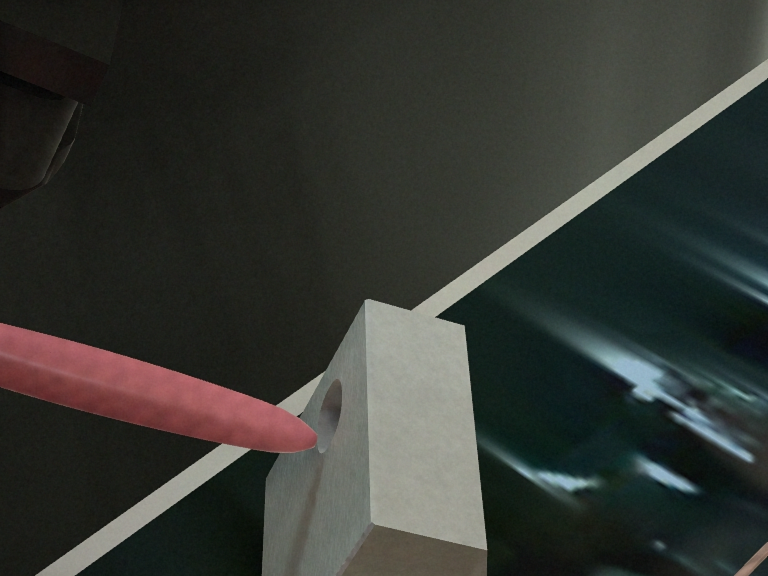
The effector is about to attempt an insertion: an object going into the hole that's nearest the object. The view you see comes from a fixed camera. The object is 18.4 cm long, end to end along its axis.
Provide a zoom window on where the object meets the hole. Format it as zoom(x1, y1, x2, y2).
zoom(140, 340, 370, 570)
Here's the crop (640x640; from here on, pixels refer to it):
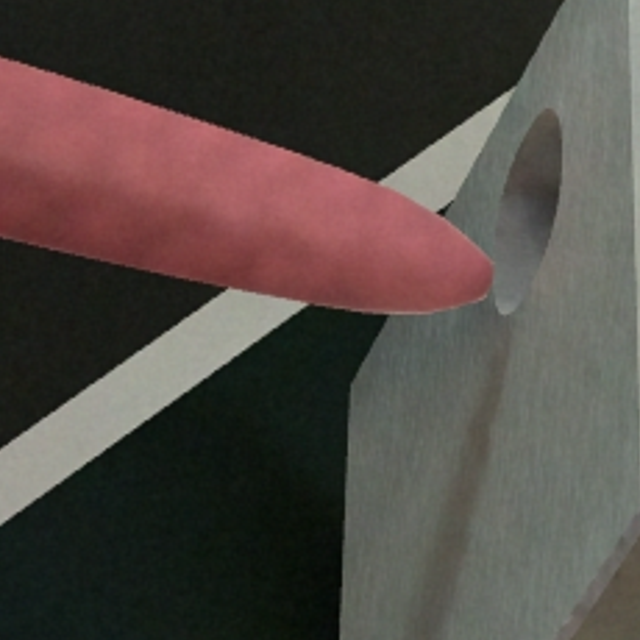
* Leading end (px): (487, 280)
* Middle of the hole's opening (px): (526, 210)
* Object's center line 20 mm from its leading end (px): (203, 203)
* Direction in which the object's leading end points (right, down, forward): [0.92, 0.28, 0.29]
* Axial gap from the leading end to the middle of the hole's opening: 2 mm
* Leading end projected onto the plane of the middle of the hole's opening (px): (520, 288)
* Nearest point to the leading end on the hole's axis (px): (494, 202)
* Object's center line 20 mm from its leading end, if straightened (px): (201, 210)
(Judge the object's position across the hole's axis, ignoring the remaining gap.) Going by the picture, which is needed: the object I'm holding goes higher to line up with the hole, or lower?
higher
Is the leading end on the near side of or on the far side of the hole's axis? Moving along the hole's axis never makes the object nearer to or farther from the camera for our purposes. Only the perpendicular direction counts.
Near side
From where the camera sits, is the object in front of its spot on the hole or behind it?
in front
